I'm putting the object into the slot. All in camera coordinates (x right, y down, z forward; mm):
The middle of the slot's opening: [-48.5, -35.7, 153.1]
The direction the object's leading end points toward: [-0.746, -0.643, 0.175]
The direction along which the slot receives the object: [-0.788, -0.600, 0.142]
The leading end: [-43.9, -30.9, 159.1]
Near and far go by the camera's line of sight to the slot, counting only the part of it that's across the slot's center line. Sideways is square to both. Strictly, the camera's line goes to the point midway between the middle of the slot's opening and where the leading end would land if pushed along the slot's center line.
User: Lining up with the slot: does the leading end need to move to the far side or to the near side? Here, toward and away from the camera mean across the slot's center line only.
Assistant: Near side

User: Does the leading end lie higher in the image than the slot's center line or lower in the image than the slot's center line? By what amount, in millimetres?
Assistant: Lower, 1.0 mm

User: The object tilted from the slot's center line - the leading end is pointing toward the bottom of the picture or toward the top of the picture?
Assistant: Up

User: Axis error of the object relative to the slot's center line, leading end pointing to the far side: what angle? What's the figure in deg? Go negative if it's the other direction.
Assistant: 2
